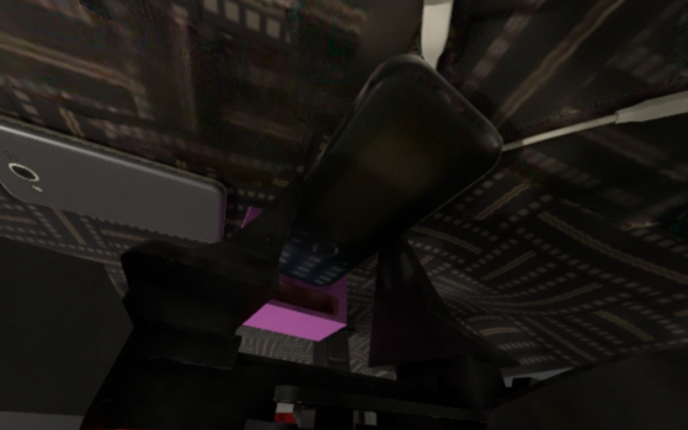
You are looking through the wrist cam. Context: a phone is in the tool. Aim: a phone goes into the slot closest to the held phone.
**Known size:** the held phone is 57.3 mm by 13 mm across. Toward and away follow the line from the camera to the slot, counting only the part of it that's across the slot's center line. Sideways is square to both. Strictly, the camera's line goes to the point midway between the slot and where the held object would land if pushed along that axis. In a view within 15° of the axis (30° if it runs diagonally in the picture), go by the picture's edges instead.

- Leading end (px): (292, 272)
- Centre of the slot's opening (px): (298, 296)
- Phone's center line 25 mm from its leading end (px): (308, 256)
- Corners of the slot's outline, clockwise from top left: (260, 275), (334, 297), (333, 314), (255, 293)
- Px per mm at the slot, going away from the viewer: 1.2
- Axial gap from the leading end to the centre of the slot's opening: 0.004 m
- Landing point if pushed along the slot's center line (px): (291, 274)
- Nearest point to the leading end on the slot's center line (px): (300, 293)

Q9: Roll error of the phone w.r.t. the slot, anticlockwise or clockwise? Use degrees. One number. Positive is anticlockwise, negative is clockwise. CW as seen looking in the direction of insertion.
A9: -1

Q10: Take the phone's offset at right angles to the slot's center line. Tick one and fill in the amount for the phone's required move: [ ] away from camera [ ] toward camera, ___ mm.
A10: Toward camera, 10 mm

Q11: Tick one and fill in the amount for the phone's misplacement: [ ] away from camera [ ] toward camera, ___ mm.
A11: Away from camera, 10 mm

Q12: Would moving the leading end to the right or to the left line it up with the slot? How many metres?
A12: 0.014 m right

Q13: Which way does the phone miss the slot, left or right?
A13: left

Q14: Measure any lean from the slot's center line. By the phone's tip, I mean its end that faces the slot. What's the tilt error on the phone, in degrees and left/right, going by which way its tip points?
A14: 4° left

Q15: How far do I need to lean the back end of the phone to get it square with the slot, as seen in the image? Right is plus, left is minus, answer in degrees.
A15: -4°
